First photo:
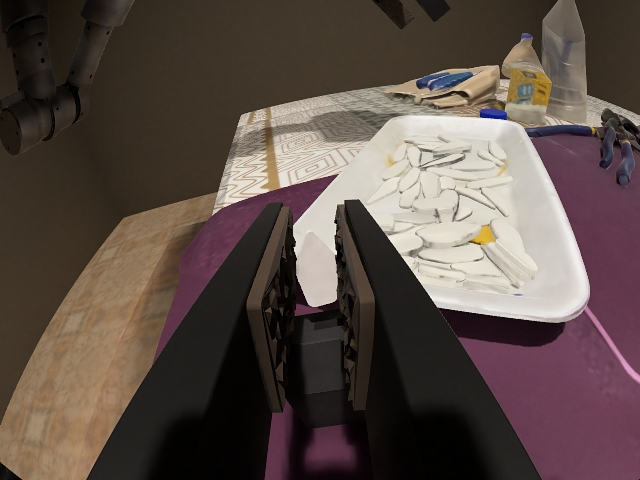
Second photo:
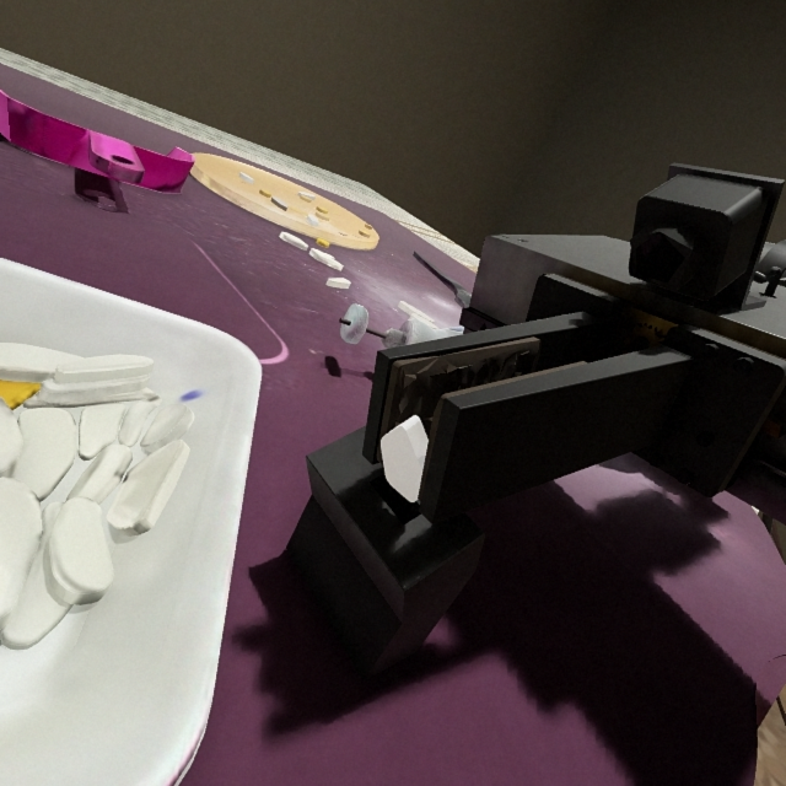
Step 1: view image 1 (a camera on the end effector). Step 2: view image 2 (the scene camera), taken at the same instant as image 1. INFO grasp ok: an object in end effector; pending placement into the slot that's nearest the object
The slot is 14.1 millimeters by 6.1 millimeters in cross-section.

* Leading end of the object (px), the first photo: [322, 303]
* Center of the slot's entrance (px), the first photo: [337, 322]
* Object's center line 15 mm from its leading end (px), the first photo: [314, 252]
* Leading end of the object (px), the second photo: [406, 488]
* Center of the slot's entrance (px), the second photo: [396, 496]
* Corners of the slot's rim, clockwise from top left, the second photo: [369, 482], [389, 470], [425, 511], [403, 525]
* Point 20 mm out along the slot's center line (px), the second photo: [398, 440]
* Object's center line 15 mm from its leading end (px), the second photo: [408, 442]
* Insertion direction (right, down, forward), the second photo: [-0.01, 0.71, 0.70]
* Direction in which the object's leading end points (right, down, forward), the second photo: [0.00, 0.73, 0.68]
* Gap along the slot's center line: 6.9 mm
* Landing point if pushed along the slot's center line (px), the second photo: [405, 505]
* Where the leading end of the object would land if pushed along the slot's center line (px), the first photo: [326, 324]
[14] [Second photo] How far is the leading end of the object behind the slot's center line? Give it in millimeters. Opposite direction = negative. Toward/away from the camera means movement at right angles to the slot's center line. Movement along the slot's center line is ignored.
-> -2.4
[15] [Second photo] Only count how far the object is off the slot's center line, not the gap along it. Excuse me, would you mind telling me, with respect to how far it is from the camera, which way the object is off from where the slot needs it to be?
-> Too near the camera
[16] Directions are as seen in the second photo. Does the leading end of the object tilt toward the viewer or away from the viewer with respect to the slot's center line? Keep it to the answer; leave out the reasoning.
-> Toward
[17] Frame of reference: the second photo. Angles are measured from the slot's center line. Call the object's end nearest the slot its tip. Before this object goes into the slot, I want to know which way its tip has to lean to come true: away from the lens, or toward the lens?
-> Away from the lens
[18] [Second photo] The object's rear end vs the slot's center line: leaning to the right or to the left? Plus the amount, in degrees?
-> 1° left
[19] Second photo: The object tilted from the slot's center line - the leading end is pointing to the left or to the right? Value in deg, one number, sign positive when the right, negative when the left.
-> 1
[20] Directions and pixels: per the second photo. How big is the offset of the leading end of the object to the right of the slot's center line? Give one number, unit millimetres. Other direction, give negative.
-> 2.2
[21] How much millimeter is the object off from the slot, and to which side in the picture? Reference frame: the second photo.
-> 2.2 mm to the right
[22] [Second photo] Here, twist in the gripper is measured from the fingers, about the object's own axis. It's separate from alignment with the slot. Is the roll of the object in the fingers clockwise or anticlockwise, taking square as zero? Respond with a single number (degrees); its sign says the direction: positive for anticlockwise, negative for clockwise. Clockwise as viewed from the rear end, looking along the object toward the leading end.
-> 9
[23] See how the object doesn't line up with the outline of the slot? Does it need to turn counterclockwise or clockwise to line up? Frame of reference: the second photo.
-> clockwise
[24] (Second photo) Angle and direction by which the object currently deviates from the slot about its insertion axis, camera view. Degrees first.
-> 10° counterclockwise
